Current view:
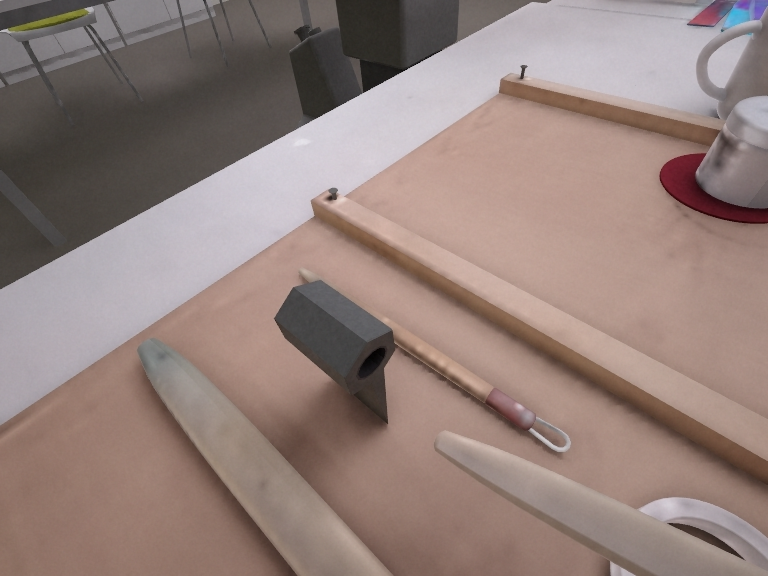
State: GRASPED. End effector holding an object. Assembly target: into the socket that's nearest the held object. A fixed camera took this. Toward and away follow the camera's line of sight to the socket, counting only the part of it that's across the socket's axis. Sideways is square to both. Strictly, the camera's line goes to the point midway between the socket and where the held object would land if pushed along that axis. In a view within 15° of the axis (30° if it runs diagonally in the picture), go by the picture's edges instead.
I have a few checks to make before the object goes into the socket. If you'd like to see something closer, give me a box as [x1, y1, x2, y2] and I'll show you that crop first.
[300, 266, 610, 576]
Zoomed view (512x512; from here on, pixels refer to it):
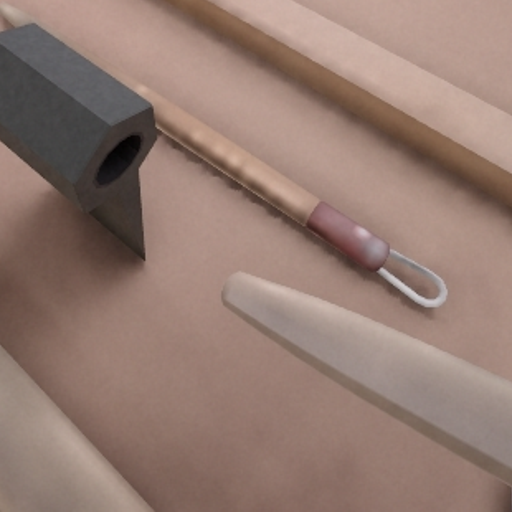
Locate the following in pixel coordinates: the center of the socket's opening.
(119, 159)
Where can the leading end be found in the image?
(226, 286)
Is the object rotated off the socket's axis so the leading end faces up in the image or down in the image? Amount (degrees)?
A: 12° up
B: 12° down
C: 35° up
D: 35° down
B
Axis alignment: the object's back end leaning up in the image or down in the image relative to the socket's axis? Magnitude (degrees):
12° up
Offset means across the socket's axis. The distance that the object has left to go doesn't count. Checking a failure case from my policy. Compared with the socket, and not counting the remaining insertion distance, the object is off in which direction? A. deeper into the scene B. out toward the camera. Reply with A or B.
B
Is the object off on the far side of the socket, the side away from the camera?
No
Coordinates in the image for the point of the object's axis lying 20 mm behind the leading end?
(327, 337)
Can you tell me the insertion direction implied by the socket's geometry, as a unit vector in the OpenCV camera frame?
[-0.74, -0.47, 0.48]
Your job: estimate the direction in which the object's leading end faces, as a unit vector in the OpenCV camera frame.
[-0.83, -0.27, 0.49]
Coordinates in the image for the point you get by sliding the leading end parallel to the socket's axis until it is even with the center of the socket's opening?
(97, 180)
